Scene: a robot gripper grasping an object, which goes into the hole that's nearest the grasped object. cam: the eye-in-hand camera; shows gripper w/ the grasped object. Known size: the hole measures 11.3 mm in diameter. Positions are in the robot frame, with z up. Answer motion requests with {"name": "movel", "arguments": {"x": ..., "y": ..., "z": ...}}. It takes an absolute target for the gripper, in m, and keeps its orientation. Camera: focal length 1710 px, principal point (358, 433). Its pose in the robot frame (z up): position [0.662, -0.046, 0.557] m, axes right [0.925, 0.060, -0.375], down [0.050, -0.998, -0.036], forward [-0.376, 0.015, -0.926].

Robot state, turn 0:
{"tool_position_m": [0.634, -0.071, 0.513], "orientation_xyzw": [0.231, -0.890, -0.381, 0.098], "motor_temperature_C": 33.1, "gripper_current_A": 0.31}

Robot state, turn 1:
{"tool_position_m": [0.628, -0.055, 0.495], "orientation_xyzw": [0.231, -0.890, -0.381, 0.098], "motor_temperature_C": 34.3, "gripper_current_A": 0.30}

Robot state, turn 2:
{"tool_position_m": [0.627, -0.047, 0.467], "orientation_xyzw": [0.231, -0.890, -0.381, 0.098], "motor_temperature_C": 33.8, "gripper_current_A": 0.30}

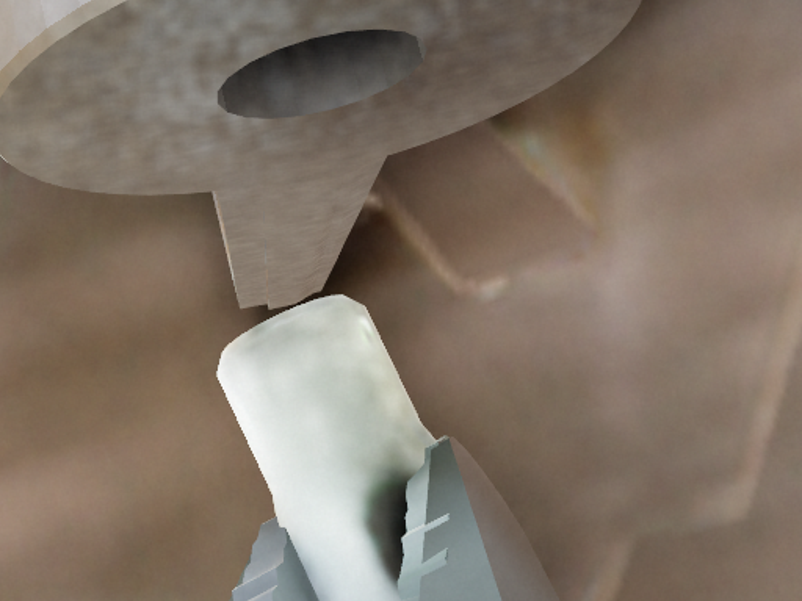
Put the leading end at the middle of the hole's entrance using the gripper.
{"name": "movel", "arguments": {"x": 0.629, "y": -0.034, "z": 0.469}}

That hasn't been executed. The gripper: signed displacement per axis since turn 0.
[-0.007, 0.024, -0.046]
